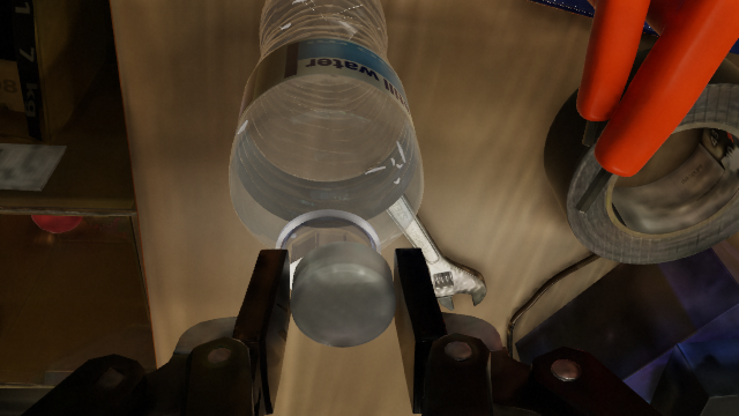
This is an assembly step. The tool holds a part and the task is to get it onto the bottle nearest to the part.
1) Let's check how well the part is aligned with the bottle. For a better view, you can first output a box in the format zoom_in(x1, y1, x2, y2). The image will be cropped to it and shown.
zoom_in(280, 180, 450, 350)
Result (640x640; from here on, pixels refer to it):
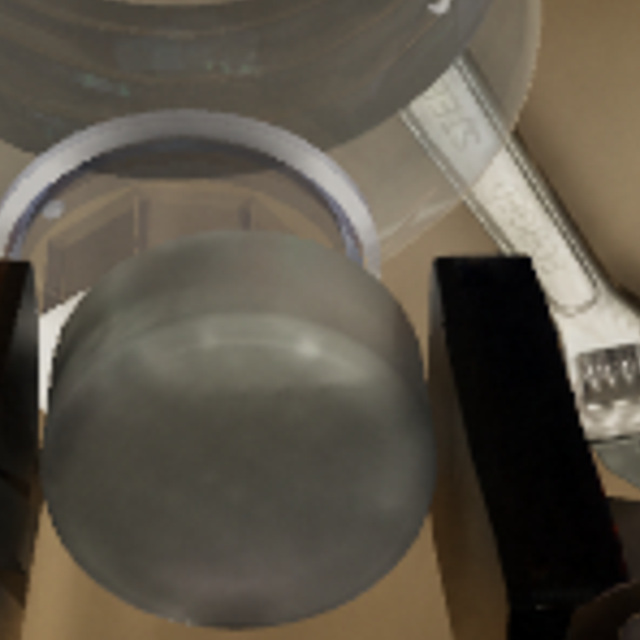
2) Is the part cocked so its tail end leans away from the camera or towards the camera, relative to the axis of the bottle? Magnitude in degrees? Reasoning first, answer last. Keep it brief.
If it were straight, the part would be seen about 46° from end-on
It's seen about 39° from end-on
Its tail end leans 46 - 39 = 7° towards the camera, so its leading end points away from the camera
Final answer: towards, 7 deg
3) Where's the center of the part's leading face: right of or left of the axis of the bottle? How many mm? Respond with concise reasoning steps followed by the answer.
Leading end at (237,387), bottle at (179,372)
Gap along the axis ≈ 3.4 mm
Pushed straight on, it lands at (237,353)
Its miss has a component of 58.2 px right
Scale that way ≈ 14.11 px/mm
Offset = 58.2 / 14.11 = 4.1 mm
Final answer: right, 4.1 mm
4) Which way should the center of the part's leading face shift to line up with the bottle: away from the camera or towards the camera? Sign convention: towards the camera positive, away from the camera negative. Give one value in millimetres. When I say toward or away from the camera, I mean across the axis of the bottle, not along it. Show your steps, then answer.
Leading end at (237,387), bottle at (179,372)
Gap along the axis ≈ 3.4 mm
Pushed straight on, it lands at (237,353)
Its miss has a component of 18.3 px towards the camera
Scale that way ≈ 10.03 px/mm
Offset = 18.3 / 10.03 = 1.8 mm
Final answer: -1.8
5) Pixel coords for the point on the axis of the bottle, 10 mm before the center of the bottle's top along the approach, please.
(178,479)
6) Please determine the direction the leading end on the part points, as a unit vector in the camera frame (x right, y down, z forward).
[-0.04, -0.53, 0.85]
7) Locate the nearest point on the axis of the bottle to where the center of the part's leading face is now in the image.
(178,406)
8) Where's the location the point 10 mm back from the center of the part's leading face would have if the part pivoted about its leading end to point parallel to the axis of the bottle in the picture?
(240,498)
